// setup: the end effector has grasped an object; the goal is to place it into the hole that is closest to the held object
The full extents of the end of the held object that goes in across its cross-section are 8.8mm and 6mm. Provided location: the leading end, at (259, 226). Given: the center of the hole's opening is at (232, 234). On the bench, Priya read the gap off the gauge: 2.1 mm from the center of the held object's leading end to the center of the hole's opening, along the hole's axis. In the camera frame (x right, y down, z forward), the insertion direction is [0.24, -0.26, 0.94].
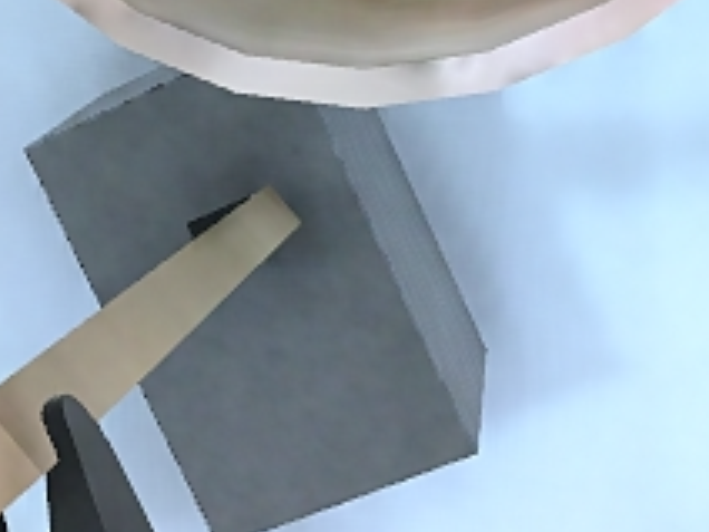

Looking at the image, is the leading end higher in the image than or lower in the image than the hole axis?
Higher

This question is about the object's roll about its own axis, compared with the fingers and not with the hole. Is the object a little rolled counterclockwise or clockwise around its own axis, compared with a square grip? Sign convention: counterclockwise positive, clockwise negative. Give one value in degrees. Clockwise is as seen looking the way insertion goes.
21.1

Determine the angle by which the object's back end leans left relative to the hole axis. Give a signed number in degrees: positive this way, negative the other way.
1.4

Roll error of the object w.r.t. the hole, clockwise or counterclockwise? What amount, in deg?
18.5° counterclockwise

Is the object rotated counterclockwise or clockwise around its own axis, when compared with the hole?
Counterclockwise

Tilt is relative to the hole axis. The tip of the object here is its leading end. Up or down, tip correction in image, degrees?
Up 4.7°

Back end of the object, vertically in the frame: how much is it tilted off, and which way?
4.7°, up
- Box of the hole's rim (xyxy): [184, 192, 281, 275]
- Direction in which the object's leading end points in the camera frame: [0.27, -0.17, 0.95]
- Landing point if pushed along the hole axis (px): (262, 222)
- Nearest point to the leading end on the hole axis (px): (229, 238)
